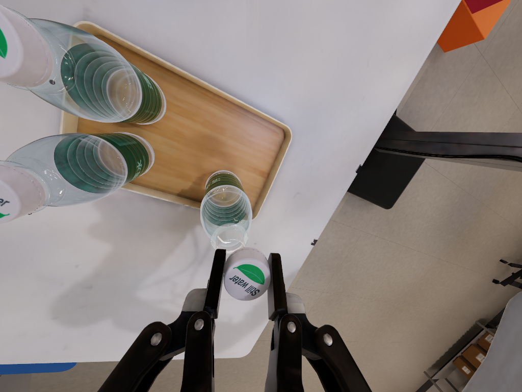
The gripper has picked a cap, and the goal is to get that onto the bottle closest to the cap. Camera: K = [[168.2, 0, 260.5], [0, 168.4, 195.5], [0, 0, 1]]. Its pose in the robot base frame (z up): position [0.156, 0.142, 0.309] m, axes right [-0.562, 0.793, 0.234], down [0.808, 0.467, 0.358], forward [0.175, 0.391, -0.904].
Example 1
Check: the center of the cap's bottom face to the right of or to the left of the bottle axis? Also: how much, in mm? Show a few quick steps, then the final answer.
Leading end at [246, 267], bottle at [231, 251]
Gap along the axis ≈ 18.8 mm
Pushed straight on, it lands at [243, 251]
Its miss has a component of 12.2 px right
Scale that way ≈ 1.2 px/mm
Offset = 12.2 / 1.2 = 10.2 mm
So: 10.2 mm right
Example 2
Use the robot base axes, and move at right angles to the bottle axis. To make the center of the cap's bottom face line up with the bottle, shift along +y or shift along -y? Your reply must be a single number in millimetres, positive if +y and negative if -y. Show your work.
Move right ≈ -10.1 mm, along [-0.64, 0.77, 0.00]
Move to the far side ≈ -2.4 mm, along [0.77, 0.64, 0.00]
y: -10.1 × 0.77 + -2.4 × 0.64 = -9.3 mm
So: -9.3
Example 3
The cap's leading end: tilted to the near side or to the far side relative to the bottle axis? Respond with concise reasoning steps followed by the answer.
If it were straight, the cap would be seen about 45° from end-on
It's seen about 32° from end-on
Its tail end leans 45 - 32 = 13° to the near side, so its leading end points to the far side
So: far side
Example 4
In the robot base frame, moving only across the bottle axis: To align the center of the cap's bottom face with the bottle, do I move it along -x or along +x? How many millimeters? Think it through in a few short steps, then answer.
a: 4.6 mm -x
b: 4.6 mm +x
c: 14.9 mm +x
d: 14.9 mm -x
Move right ≈ -10.1 mm, along [-0.64, 0.77, 0.00]
Move to the far side ≈ -2.4 mm, along [0.77, 0.64, 0.00]
x: -10.1 × -0.64 + -2.4 × 0.77 = 4.6 mm
So: b
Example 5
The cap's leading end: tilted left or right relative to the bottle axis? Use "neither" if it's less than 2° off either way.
right
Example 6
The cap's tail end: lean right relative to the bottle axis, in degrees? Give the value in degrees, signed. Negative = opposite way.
-6
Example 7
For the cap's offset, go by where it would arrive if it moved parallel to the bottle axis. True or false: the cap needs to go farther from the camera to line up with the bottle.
False
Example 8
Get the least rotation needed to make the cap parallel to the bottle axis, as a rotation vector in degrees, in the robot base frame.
[-13, 6, 0]
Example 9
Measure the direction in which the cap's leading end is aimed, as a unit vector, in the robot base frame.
[0.10, 0.22, -0.97]
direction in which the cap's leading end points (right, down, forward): [-0.11, -0.16, 0.98]
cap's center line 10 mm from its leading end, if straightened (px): [249, 277]
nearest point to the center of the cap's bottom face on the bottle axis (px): [233, 268]
